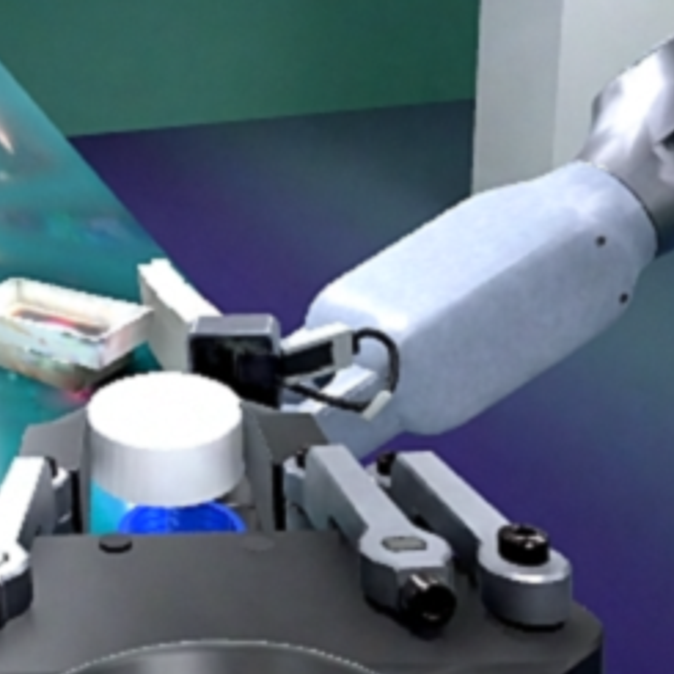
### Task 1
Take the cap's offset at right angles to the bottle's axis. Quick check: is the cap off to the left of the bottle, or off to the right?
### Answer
It's off to the left.
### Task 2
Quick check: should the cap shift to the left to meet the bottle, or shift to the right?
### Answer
It should shift to the right.
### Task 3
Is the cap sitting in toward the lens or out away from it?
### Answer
out
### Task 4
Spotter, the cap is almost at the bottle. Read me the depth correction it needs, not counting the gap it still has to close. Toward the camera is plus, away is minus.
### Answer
+5.5 mm
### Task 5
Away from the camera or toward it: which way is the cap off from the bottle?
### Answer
away
